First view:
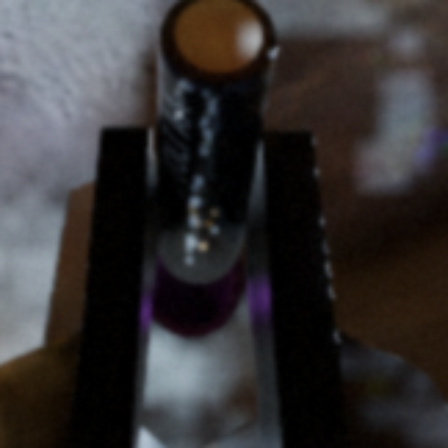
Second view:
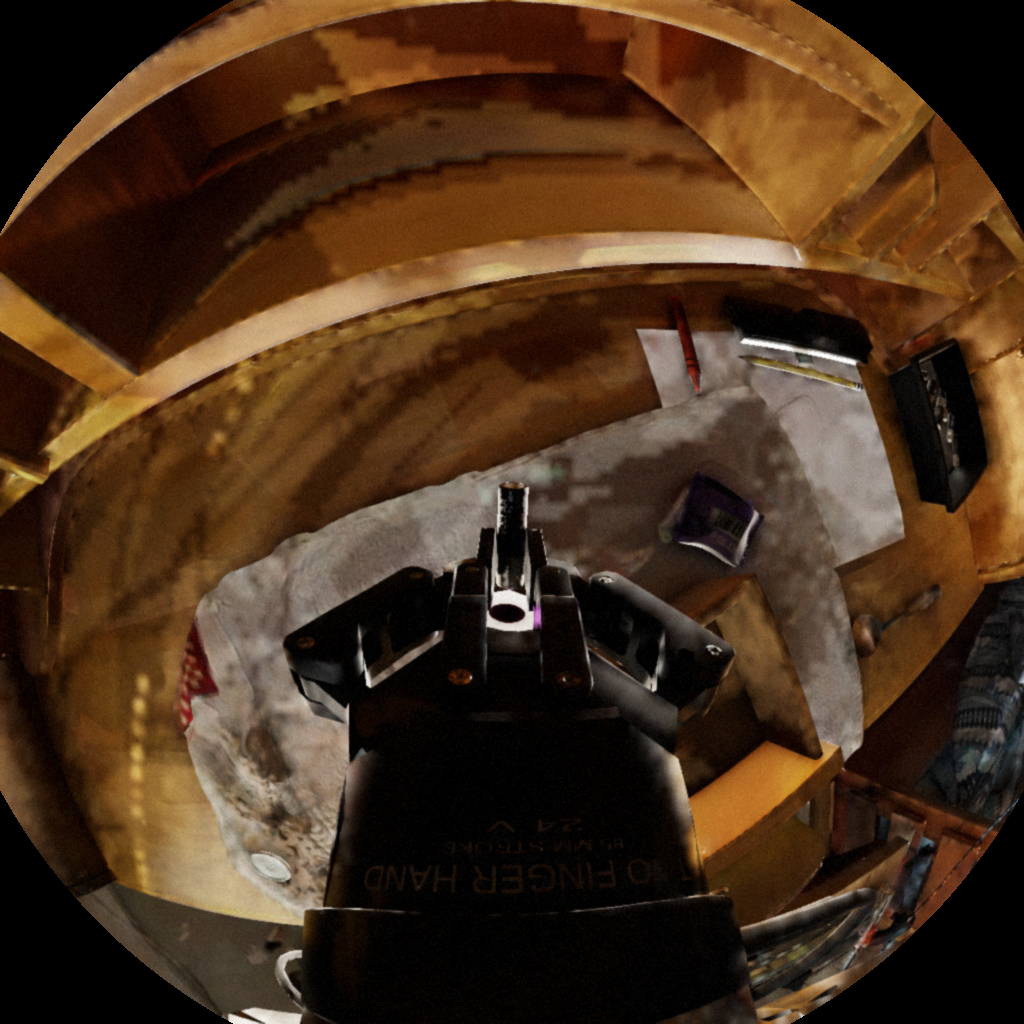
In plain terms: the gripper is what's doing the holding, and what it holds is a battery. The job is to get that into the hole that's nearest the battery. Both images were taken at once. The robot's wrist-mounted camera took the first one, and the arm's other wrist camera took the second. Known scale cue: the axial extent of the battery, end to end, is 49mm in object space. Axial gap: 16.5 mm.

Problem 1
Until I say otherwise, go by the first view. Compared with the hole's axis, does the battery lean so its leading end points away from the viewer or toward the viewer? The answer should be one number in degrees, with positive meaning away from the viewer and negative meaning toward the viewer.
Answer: +1

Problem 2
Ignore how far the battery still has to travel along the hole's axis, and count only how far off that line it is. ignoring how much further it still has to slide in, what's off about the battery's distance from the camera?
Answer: it's too close

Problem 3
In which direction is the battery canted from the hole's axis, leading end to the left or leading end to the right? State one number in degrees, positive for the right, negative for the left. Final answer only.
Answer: +1
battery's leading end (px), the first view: (198, 240)
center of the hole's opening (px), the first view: (189, 274)
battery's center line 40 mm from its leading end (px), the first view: (225, 88)
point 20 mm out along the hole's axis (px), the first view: (200, 217)
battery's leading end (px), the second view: (509, 585)
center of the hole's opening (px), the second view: (507, 612)
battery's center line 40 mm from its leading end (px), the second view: (515, 505)
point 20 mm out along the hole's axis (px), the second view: (510, 577)
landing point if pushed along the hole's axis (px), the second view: (506, 614)
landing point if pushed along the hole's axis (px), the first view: (188, 285)

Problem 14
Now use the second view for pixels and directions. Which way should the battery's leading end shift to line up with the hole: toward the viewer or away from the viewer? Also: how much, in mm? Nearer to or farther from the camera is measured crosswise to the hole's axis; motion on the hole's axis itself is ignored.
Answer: away, 1.8 mm

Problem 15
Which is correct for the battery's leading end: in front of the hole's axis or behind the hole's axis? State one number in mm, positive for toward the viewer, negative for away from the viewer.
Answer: +1.8
